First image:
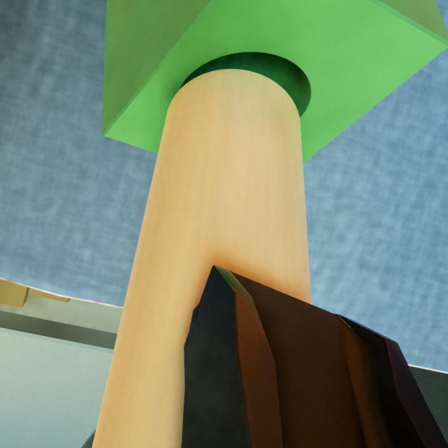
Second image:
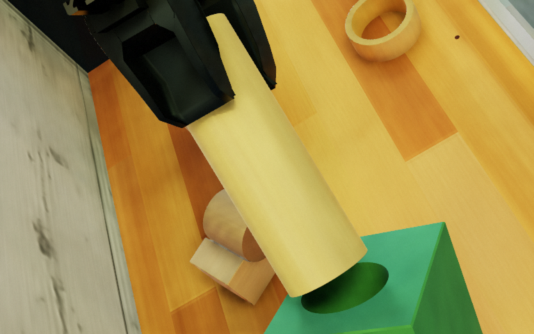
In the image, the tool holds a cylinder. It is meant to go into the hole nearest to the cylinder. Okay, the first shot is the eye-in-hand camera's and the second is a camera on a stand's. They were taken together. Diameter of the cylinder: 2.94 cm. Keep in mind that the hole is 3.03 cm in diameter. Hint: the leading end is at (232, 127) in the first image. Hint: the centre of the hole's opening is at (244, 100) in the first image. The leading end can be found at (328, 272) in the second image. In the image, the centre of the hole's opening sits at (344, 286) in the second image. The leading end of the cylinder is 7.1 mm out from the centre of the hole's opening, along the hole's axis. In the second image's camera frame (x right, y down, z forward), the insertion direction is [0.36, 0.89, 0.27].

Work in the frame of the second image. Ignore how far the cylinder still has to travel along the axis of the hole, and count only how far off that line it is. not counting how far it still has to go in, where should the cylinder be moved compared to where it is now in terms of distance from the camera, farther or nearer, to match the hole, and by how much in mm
farther, 0.9 mm

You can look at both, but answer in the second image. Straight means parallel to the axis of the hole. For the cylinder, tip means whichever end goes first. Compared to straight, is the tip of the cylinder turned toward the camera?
Yes

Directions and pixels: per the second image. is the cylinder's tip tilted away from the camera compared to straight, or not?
no

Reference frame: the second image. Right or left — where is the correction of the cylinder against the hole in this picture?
Right

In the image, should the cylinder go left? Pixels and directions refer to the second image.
No

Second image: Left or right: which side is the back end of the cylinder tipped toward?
Left

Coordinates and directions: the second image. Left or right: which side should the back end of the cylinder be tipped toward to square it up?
Right

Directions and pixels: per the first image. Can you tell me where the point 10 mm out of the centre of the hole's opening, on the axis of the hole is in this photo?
(248, 135)

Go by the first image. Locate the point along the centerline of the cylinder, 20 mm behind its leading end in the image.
(228, 186)

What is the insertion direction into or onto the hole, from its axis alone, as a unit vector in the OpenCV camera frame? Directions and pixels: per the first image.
[-0.08, -0.82, 0.57]

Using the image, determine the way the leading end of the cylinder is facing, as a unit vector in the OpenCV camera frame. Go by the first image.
[0.05, -0.63, 0.78]

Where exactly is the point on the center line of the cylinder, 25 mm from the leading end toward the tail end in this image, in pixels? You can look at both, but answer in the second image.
(288, 206)

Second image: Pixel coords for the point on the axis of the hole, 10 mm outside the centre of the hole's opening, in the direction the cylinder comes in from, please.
(334, 260)

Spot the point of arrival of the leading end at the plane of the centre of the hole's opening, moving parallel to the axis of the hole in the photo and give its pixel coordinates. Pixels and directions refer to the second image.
(335, 291)

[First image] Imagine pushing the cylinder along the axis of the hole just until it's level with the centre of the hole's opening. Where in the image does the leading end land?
(230, 103)
